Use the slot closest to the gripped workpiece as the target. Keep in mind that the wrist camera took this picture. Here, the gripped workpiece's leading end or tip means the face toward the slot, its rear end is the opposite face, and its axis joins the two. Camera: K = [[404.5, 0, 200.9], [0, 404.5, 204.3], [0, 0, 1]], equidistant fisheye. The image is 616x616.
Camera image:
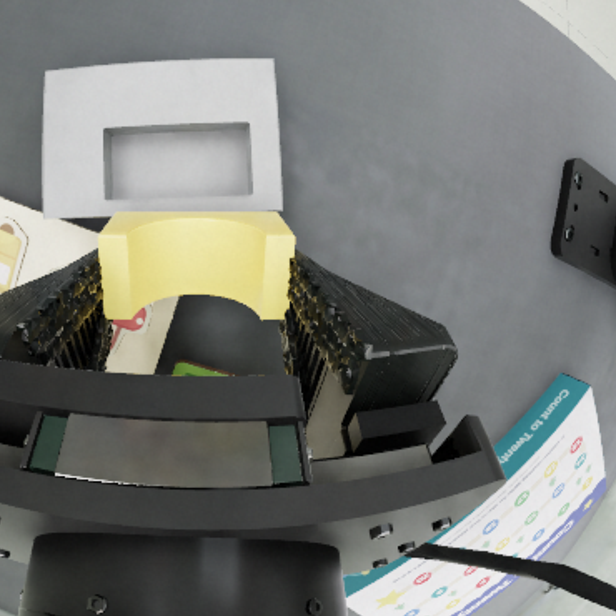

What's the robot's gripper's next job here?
Swing the gripped workpiece's rear end 15° toward the top of the picture, pivoting on its leading end. Twist it 2° anticlockwise, as seen from its rear end. Move the gripped workpiece 7.7 mm to the left and 33.6 mm toward the top of the picture. Then slide it straight in.
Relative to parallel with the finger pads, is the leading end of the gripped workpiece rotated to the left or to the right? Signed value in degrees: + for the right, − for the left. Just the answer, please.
-2
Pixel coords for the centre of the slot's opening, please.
x=176, y=160
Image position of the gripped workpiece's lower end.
x=196, y=249
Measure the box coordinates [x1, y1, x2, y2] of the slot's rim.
[103, 121, 253, 200]
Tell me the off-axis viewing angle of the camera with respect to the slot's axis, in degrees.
8°
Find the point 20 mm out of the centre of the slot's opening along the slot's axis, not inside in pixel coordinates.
x=173, y=153
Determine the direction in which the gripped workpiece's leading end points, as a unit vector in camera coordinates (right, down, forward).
[-0.01, -0.23, 0.97]
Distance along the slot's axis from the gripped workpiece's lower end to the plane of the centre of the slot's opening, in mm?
Can't tell exactly from nearly end-on: probably 1 to 18 mm. A look from the side would settle it.
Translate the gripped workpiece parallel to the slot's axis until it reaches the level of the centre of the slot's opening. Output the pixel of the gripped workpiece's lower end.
x=196, y=246
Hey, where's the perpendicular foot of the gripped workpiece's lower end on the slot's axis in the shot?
x=175, y=157
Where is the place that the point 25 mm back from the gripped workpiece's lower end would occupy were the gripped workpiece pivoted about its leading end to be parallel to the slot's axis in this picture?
x=196, y=256
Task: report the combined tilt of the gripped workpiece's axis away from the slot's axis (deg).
15°
